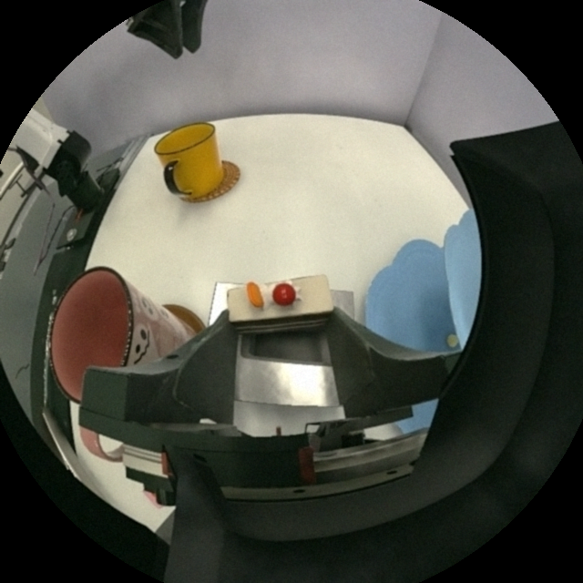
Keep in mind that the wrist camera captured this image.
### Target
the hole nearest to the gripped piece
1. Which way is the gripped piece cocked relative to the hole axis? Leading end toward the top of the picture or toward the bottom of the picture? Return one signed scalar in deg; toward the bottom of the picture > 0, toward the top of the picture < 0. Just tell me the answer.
1

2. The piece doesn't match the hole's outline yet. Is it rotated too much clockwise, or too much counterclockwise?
It's rotated too much counterclockwise.

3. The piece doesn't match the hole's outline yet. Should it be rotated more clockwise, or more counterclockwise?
It should be rotated more clockwise.

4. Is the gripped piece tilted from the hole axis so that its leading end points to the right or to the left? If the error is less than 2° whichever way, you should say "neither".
neither

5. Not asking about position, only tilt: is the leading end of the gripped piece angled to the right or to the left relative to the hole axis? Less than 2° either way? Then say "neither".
neither

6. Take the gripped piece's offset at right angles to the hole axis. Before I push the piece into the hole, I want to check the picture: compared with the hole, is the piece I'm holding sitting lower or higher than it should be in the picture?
higher

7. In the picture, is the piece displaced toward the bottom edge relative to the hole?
No

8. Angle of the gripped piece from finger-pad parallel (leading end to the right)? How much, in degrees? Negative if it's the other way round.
-1

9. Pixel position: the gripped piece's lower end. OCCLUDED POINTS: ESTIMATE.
[279, 315]

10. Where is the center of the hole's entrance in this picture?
[295, 341]

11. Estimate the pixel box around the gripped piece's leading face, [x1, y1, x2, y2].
[237, 295, 321, 335]

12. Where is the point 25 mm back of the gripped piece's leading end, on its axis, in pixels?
[279, 304]

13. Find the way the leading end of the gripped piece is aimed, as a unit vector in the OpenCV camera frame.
[-0.05, 0.41, 0.91]

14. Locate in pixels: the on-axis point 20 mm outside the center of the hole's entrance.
[296, 336]

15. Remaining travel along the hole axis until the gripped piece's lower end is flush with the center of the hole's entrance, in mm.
Can't tell exactly from nearly end-on: probably 2 to 20 mm. A look from the side would settle it.

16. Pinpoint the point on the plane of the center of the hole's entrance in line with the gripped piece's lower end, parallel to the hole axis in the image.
[279, 318]

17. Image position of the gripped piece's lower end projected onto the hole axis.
[295, 340]
